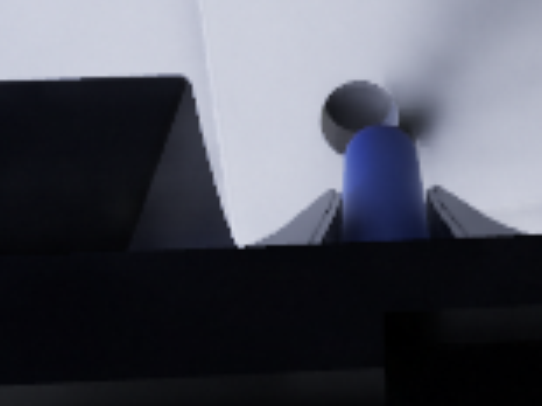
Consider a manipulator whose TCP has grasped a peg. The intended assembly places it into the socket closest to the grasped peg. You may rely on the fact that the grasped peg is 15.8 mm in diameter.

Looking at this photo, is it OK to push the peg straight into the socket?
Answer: Not yet. Shift the peg 4 mm to the left and 6 mm nearer to the camera. Then guide it straight in.
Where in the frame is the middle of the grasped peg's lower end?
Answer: [381, 161]
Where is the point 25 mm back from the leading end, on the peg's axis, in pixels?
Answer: [384, 225]
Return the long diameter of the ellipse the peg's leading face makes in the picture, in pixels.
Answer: 77 px
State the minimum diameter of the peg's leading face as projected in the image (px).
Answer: 74 px
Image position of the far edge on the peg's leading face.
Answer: [382, 199]
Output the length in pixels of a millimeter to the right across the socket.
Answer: 4.6
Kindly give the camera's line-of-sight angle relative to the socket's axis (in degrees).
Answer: 22.1 degrees
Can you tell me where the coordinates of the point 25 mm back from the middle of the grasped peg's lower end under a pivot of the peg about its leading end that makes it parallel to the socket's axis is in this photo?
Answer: [385, 225]
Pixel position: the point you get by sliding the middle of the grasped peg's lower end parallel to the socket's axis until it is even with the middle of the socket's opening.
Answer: [380, 146]
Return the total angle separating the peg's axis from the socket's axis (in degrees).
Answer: 0.8 degrees
